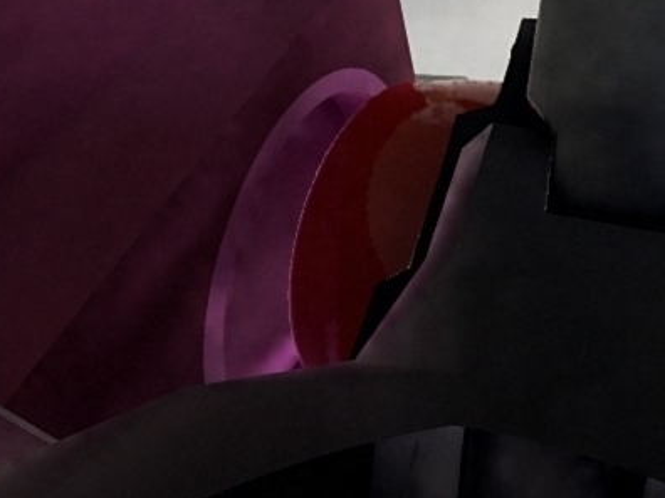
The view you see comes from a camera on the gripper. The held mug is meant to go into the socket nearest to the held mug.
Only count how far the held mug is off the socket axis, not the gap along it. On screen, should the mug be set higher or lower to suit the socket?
lower
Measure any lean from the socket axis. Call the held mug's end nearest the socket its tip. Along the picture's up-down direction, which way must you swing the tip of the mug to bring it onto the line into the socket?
Downward
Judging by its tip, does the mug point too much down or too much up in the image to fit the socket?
up
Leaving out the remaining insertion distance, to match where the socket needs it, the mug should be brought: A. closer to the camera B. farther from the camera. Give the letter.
A
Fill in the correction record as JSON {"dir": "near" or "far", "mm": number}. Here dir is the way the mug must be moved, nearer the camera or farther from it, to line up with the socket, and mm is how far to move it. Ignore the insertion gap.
{"dir": "near", "mm": 7.1}
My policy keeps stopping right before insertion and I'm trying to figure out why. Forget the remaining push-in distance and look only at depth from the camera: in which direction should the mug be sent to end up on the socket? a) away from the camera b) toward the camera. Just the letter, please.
b
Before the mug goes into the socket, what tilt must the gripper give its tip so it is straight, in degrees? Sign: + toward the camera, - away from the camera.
+8°
